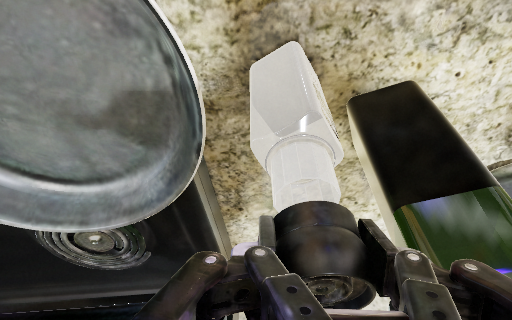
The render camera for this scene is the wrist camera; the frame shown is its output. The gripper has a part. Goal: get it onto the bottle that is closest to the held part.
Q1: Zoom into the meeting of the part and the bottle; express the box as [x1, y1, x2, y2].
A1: [240, 100, 450, 310]
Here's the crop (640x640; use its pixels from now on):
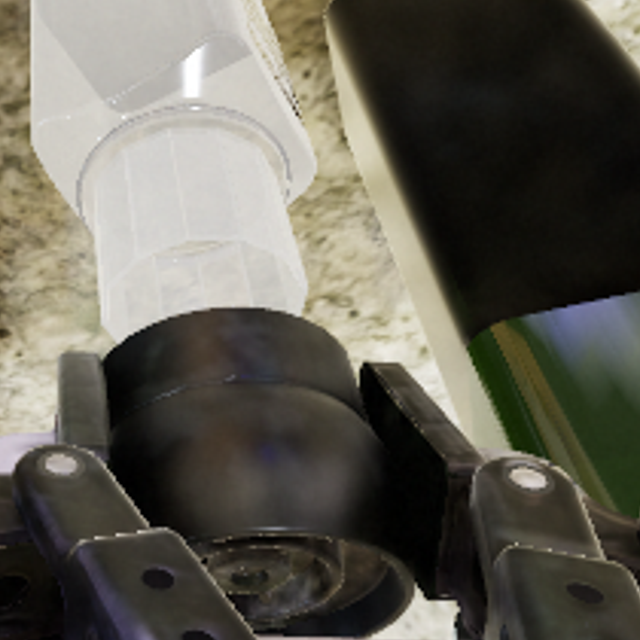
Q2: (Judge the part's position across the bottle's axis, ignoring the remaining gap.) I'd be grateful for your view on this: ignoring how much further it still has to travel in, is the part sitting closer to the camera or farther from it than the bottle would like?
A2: closer
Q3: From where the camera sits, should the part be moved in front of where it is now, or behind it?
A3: behind
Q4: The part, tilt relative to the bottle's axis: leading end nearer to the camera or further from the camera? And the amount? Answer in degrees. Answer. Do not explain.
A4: 0°
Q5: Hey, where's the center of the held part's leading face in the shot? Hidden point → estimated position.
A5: (219, 389)
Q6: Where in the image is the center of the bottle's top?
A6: (202, 305)
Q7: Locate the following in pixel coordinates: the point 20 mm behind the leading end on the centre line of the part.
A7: (235, 490)
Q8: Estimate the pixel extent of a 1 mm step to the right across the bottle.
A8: 5.1
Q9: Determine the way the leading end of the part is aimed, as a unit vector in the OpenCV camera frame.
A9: [0.00, -0.68, 0.74]
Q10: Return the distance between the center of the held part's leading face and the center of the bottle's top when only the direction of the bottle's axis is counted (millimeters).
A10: 22 mm
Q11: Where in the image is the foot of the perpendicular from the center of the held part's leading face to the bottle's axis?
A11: (218, 396)
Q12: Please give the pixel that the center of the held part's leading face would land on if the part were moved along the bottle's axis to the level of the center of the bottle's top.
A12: (203, 298)
